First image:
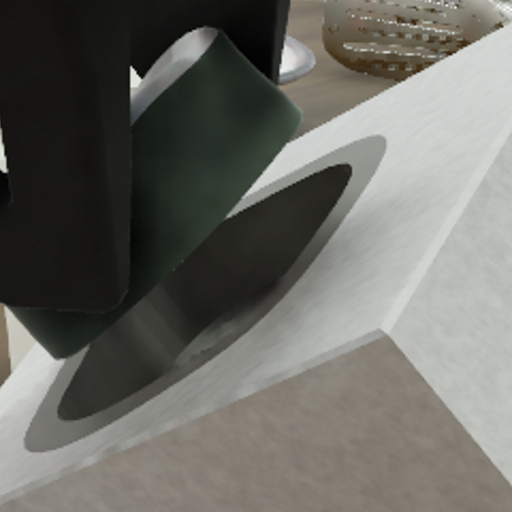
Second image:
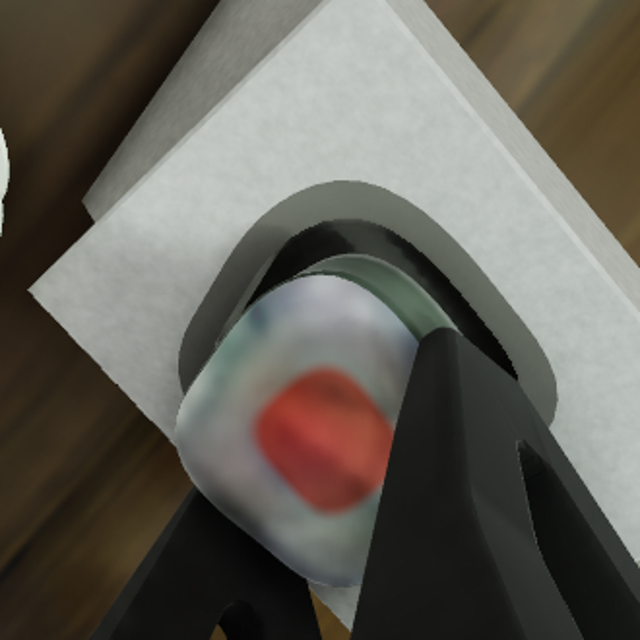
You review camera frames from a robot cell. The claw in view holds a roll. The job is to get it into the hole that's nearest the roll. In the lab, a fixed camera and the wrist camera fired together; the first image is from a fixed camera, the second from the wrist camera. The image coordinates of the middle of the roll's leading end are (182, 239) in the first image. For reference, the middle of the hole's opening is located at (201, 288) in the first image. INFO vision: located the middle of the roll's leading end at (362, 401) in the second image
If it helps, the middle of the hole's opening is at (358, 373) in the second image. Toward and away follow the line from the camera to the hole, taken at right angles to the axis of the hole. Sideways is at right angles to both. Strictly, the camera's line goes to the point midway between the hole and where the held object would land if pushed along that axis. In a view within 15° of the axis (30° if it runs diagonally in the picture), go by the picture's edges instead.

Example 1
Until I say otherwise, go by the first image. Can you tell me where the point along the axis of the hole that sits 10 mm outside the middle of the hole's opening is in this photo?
(143, 219)
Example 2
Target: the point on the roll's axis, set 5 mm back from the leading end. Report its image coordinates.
(149, 206)
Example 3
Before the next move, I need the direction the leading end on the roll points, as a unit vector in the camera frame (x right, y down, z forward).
[0.70, 0.71, 0.11]
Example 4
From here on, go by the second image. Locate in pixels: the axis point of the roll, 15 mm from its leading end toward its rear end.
(320, 447)
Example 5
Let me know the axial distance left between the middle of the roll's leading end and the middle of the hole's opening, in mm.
5.7 mm
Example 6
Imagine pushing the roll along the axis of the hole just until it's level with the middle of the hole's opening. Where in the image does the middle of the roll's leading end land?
(371, 381)
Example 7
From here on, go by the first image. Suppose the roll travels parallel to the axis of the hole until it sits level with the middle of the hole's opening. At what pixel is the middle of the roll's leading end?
(215, 278)
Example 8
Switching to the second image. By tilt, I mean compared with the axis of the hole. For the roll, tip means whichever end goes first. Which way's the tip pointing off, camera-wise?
Away from the camera.
